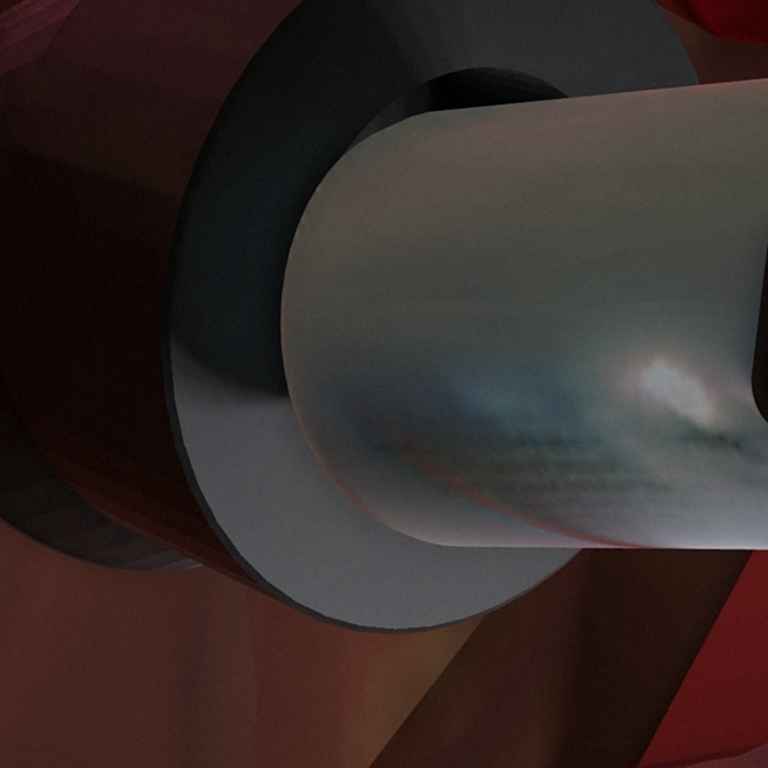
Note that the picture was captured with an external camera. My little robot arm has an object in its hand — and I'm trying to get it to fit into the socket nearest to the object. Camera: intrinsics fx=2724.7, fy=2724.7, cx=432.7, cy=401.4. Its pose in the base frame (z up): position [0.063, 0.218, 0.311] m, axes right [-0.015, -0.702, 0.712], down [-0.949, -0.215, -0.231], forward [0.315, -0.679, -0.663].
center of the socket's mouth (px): (466, 286)
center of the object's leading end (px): (426, 330)
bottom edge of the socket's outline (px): (398, 495)
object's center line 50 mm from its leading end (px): (742, 315)
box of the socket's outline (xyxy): [290, 68, 626, 498]
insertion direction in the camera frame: [-0.64, -0.23, 0.73]
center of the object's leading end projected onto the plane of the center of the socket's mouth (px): (363, 308)
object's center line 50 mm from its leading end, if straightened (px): (712, 426)
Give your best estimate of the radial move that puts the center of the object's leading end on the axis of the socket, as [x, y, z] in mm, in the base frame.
[6.3, -15.8, 3.3]
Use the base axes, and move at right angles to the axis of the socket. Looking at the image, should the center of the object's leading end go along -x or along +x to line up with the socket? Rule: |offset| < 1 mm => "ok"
+x
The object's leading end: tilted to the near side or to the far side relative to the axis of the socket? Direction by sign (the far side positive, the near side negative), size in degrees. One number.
-1.1
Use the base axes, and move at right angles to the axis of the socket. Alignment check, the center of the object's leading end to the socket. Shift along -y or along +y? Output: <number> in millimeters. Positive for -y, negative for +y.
15.8
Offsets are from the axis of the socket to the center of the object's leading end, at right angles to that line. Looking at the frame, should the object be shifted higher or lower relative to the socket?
Higher
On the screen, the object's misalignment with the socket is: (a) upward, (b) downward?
(b) downward
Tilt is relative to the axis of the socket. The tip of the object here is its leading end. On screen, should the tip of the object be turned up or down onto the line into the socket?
up
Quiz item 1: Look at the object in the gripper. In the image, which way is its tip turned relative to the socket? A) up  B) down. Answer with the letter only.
B
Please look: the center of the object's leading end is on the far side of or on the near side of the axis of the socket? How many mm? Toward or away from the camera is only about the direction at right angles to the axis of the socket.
near side, 15.9 mm
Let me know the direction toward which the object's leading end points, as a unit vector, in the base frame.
[0.22, 0.02, -0.98]
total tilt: 14.9 degrees
